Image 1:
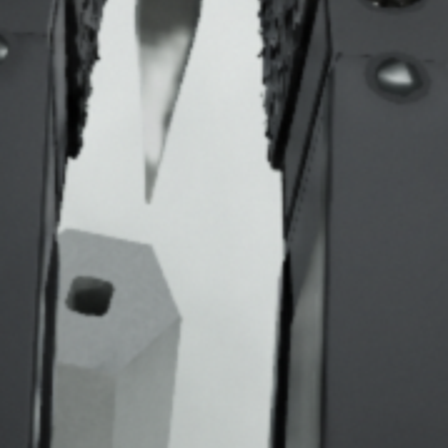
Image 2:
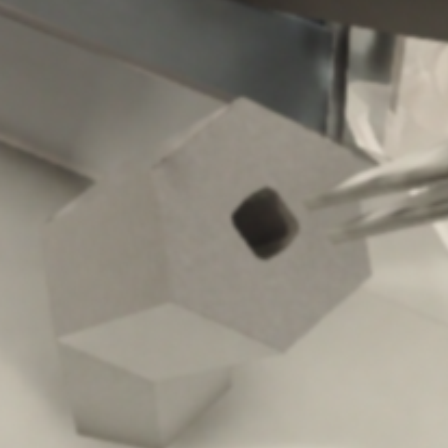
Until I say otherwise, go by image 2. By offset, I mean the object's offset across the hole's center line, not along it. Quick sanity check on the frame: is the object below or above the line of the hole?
Below
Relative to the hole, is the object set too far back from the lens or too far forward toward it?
Too far forward toward the lens, 10 mm.
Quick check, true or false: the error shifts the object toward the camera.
True
